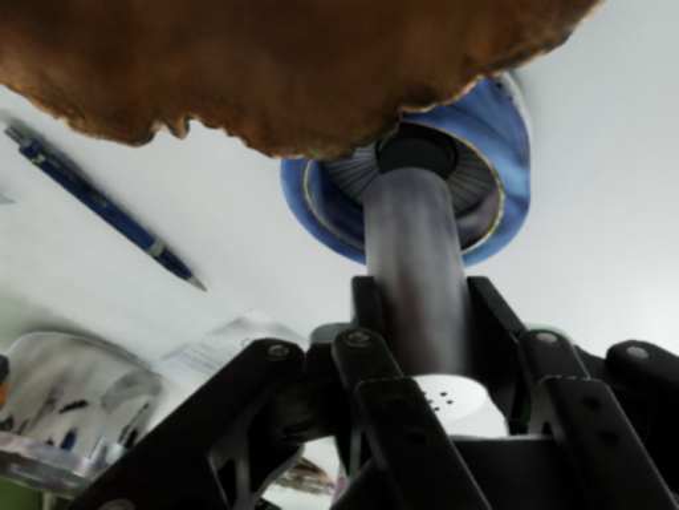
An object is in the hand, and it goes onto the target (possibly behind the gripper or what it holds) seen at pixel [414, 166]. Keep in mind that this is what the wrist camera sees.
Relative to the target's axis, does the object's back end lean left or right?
right
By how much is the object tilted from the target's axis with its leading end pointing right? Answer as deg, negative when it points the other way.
-12
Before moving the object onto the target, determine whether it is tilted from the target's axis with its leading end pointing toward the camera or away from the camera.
away
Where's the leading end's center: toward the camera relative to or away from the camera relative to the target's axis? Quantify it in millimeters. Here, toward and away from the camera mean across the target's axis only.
toward, 1.5 mm
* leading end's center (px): [406, 200]
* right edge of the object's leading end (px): [448, 201]
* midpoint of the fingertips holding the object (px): [415, 302]
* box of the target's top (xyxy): [377, 136, 452, 193]
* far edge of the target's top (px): [408, 193]
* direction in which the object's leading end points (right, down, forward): [0.00, -0.76, 0.64]
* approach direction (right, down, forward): [0.21, -0.78, 0.59]
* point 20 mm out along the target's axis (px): [407, 203]
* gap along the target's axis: 20.2 mm
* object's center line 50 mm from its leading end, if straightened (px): [384, 315]
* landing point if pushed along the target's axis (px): [413, 163]
